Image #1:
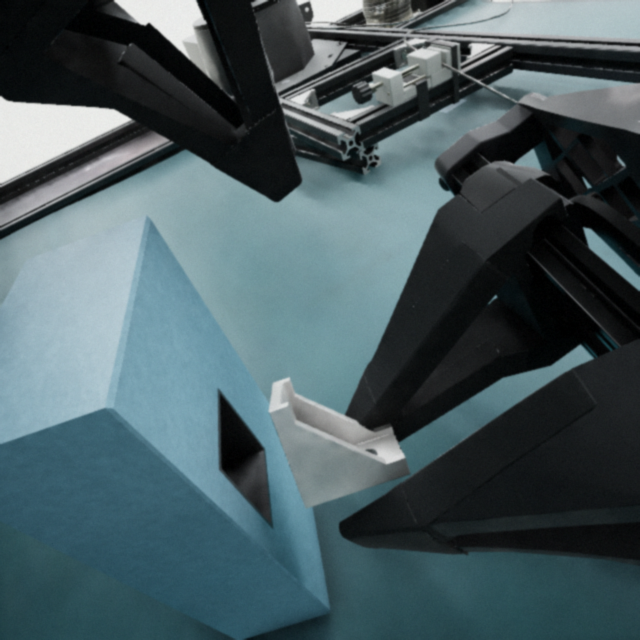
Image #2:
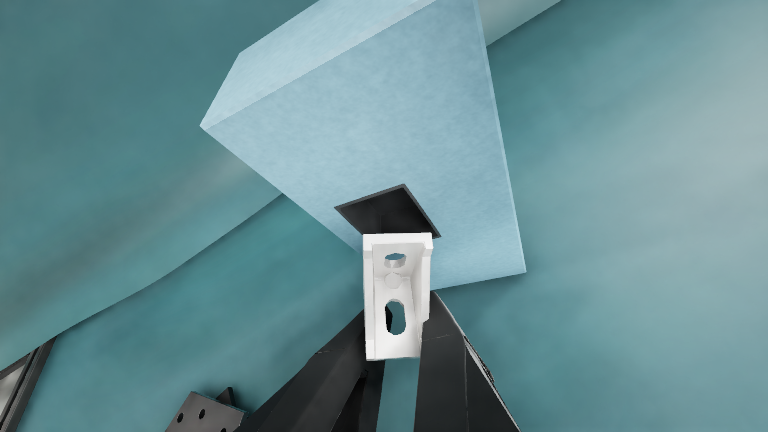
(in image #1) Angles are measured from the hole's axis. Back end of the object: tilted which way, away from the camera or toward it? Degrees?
Away from the camera, 2°
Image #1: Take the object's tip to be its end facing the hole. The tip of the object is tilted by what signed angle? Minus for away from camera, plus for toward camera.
+2°
